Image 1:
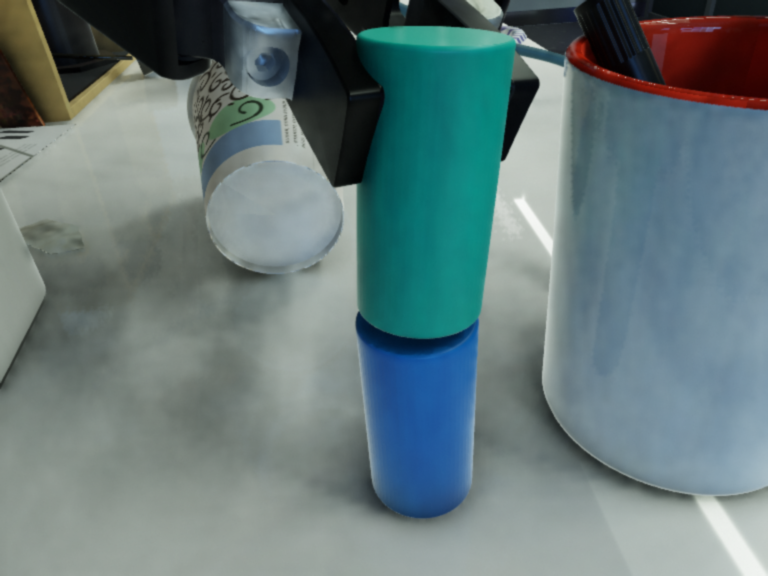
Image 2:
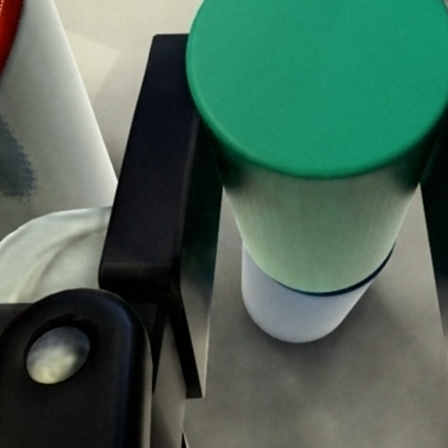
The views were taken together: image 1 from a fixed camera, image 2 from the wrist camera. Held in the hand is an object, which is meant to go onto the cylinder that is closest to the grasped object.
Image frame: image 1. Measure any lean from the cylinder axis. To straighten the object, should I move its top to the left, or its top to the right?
Top to the left
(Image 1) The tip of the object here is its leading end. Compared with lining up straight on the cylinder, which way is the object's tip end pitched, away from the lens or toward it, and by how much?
Toward the lens, 3.3°
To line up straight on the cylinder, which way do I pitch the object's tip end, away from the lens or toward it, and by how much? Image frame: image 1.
Away from the lens, 3.3°
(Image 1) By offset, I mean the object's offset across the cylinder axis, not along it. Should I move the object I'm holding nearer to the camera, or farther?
I should move it nearer.
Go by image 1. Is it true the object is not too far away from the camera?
No
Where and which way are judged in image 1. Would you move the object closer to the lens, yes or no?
Yes
